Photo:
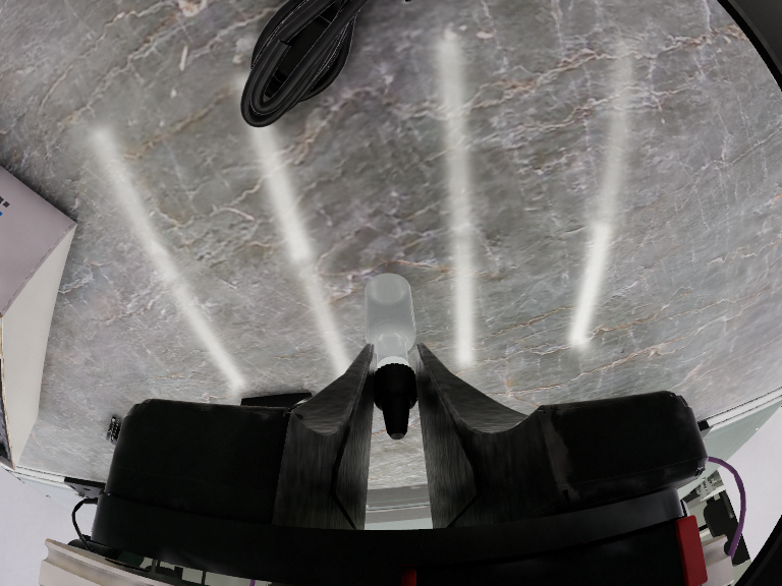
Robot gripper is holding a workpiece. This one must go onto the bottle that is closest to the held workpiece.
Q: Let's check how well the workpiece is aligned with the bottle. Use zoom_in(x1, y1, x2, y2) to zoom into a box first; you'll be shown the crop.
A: zoom_in(300, 310, 440, 450)
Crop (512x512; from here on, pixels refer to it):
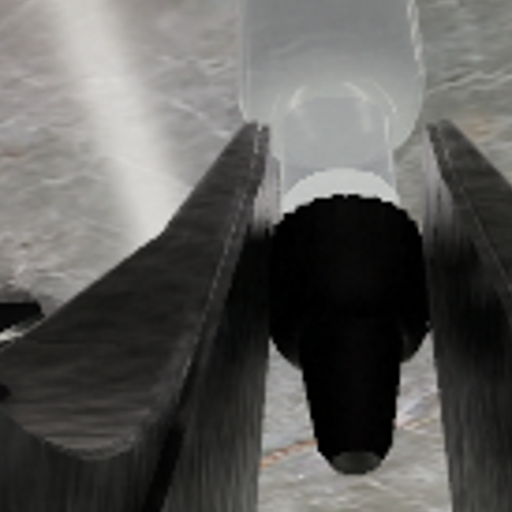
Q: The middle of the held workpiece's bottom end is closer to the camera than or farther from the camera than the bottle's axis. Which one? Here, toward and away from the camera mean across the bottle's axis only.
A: farther
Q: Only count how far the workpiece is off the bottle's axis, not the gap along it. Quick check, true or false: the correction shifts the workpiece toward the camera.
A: True
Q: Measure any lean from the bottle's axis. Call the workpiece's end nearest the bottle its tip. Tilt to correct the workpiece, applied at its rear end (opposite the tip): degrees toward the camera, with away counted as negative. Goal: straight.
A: -2°
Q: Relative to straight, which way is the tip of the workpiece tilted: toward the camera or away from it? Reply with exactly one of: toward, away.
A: away
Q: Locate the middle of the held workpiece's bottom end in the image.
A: (345, 242)
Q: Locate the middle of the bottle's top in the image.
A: (339, 205)
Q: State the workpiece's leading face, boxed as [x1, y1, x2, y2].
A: [268, 192, 422, 288]
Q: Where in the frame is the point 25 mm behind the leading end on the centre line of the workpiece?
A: (355, 458)
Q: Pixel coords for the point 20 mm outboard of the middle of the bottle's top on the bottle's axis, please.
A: (351, 376)
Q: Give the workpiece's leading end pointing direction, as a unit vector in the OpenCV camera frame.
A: [-0.03, -0.63, 0.78]
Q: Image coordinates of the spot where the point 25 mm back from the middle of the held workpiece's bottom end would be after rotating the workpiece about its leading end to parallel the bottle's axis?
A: (360, 464)
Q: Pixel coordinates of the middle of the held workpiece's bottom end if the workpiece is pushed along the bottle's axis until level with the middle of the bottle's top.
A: (343, 216)
